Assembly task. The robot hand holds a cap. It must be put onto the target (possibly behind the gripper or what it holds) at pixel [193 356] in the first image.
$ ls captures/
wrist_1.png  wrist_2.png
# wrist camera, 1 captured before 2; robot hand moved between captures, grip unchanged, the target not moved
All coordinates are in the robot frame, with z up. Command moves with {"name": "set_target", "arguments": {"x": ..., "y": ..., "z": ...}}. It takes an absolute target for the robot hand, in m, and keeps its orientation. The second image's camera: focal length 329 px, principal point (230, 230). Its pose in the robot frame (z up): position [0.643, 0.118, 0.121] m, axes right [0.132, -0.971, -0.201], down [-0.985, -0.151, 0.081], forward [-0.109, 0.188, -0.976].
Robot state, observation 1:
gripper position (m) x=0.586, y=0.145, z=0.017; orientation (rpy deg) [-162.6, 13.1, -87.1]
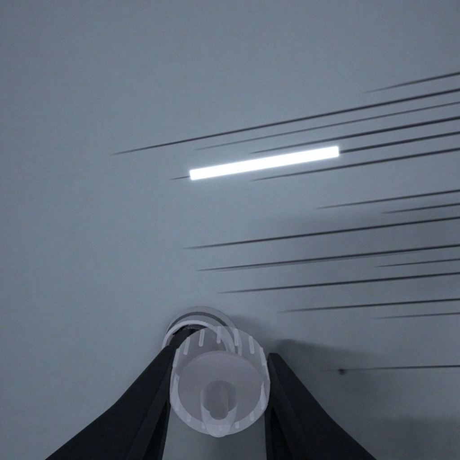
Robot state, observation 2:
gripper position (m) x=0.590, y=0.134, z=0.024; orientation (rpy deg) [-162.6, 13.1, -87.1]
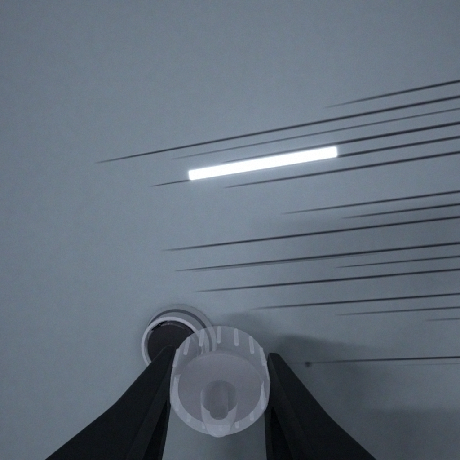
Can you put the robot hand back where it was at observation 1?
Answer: {"name": "set_target", "arguments": {"x": 0.586, "y": 0.145, "z": 0.017}}
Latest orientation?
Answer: [-162.6, 13.1, -87.1]
